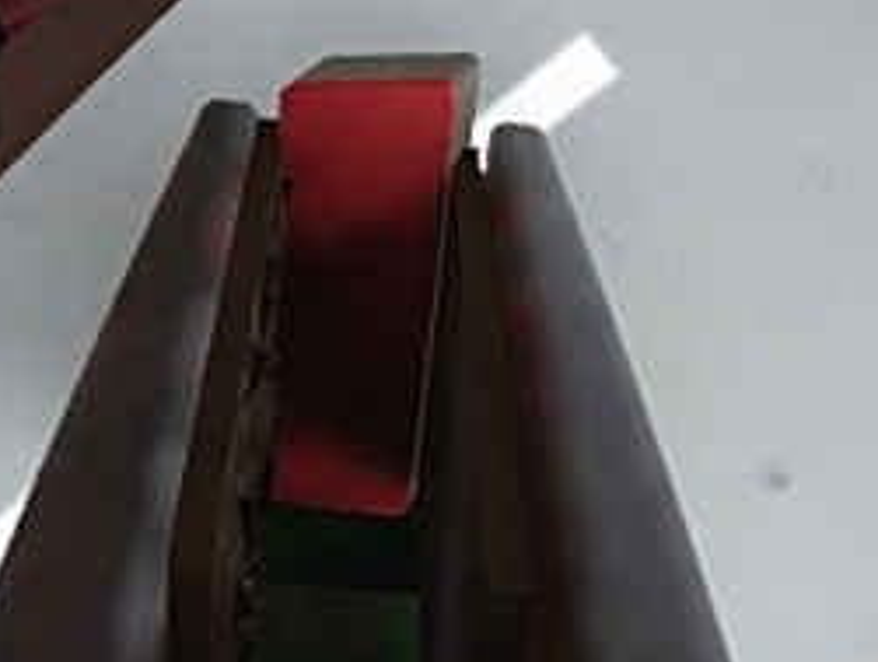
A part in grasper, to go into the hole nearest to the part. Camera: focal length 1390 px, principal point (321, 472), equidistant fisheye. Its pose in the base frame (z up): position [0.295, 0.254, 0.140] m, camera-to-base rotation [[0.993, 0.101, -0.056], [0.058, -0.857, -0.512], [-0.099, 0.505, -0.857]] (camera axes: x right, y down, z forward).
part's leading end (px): (349, 484)
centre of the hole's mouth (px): (347, 540)
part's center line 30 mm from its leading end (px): (374, 114)
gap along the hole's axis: 5.1 mm
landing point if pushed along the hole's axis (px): (346, 538)
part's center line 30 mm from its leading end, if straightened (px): (374, 113)
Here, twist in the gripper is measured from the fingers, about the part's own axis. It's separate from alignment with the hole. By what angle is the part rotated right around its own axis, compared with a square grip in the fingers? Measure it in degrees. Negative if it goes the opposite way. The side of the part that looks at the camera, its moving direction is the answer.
-15
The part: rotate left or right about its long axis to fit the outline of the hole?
right
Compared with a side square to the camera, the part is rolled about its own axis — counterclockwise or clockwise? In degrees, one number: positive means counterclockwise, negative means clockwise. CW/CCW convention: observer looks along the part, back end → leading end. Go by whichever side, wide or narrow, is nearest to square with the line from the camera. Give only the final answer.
-14
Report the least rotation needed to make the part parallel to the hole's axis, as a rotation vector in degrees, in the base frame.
[0, 0, 0]
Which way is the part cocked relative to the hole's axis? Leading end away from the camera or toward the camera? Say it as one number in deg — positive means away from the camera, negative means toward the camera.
0
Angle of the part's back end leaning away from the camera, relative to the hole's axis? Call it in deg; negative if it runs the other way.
0
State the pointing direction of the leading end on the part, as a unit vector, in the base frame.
[0.01, -1.00, -0.01]
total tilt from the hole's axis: 0°
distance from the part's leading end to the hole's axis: 0.2 mm
